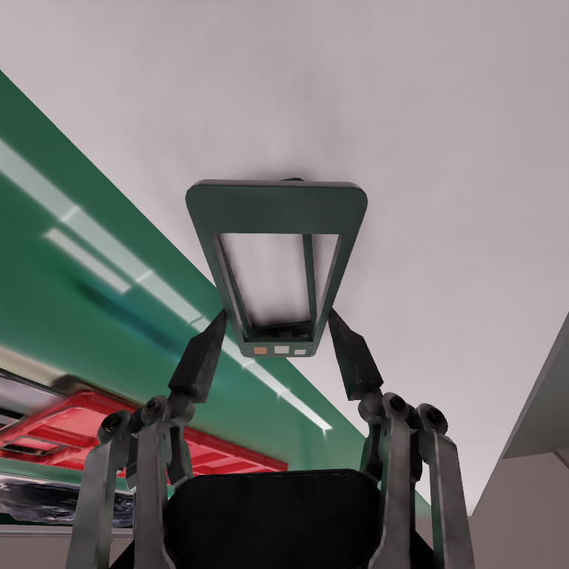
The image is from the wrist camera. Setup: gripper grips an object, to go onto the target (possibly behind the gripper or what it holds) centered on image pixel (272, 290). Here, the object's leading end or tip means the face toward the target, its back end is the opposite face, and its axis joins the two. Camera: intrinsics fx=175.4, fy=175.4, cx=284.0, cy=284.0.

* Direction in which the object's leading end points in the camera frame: [-0.01, -0.71, 0.70]
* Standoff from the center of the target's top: 25.5 mm
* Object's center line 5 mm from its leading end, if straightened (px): (278, 308)
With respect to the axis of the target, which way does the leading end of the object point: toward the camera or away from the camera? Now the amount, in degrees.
12° toward
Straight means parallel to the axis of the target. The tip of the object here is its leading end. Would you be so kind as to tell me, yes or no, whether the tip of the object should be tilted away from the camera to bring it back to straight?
Yes
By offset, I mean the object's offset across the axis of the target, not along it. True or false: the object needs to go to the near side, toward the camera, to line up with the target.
False
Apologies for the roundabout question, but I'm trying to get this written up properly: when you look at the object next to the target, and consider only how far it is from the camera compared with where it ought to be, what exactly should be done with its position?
Move it farther from the camera
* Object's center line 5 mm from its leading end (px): (278, 309)
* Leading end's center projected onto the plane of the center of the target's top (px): (278, 285)
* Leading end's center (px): (278, 303)
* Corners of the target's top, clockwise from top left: (188, 196), (308, 174), (319, 344), (253, 351)
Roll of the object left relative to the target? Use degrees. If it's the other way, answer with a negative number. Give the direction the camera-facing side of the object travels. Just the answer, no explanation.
-10
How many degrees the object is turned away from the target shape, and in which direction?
10° clockwise
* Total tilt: 12°
